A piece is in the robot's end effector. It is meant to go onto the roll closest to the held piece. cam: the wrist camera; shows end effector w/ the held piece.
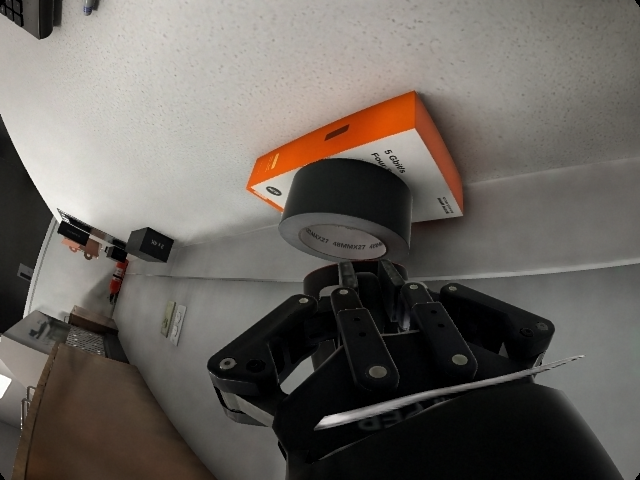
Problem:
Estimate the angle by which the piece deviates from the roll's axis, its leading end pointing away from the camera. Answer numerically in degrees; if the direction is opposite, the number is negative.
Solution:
4.7

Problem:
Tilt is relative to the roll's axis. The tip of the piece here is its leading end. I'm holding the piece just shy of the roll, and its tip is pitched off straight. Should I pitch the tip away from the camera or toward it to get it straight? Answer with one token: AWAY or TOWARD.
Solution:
TOWARD

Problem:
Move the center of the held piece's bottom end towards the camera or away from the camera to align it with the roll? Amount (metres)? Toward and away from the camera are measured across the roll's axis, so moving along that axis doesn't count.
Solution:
Unclear from this view: somewhere between 0.0050 m towards and 0.0060 m away. A closer look or another angle would help.

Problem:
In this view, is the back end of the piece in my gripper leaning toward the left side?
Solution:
No

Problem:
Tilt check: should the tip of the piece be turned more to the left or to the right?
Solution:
right

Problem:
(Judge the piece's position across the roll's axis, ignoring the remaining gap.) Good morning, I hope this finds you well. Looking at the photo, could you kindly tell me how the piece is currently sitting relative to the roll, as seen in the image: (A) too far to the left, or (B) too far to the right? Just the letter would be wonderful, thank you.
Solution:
B

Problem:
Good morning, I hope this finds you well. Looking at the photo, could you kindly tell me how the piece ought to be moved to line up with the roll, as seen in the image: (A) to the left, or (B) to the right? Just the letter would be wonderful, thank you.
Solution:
A

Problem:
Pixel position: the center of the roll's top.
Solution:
[342, 244]

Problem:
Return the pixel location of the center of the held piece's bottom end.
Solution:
[355, 279]

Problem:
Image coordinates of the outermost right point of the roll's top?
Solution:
[407, 255]

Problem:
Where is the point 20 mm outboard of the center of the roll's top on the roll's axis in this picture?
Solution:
[338, 266]

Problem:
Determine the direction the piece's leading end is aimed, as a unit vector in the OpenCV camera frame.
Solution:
[-0.04, -0.90, 0.44]

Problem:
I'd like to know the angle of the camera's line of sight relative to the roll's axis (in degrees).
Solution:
69.5

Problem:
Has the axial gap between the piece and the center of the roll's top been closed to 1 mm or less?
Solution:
no

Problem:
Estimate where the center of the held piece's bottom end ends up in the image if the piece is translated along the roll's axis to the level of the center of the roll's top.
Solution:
[360, 247]
